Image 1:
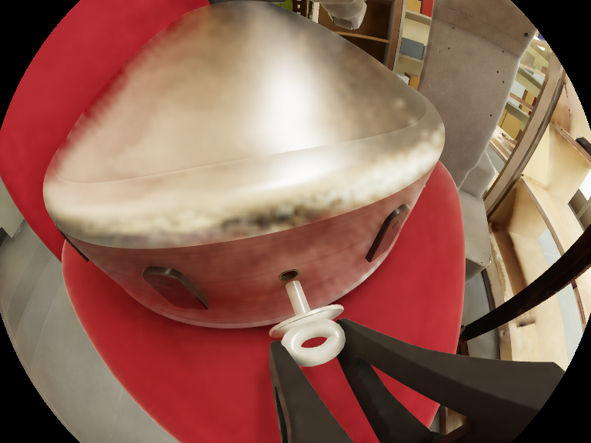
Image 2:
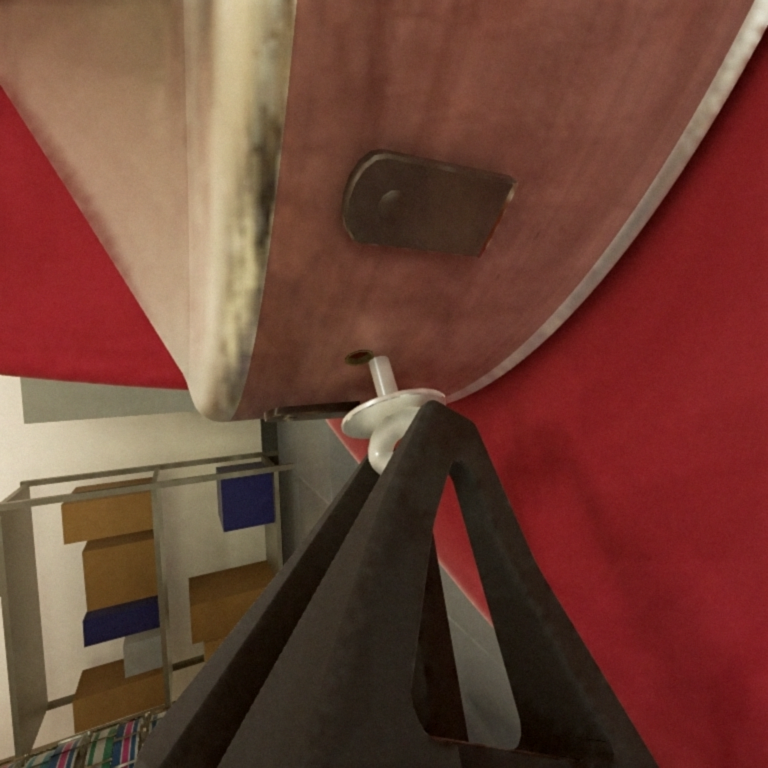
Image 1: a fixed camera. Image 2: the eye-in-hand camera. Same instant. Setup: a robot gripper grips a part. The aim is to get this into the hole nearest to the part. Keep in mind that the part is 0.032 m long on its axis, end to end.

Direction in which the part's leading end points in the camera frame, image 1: [-0.33, -0.73, 0.60]
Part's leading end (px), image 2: (378, 361)
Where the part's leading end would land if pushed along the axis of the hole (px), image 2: (377, 356)
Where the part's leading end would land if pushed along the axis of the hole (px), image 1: (291, 280)
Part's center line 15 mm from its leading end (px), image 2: (393, 412)
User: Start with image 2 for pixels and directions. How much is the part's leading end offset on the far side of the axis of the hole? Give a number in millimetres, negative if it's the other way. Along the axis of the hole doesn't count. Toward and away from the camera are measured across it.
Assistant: 1.5
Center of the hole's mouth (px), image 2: (359, 358)
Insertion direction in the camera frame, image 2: [-0.25, -0.89, 0.39]
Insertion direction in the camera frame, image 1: [-0.31, -0.73, 0.61]
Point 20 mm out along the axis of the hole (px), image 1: (307, 327)
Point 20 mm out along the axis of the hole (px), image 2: (377, 428)
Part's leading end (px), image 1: (292, 284)
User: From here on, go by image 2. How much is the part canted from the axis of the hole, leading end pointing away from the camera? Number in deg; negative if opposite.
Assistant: 1
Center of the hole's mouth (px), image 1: (289, 275)
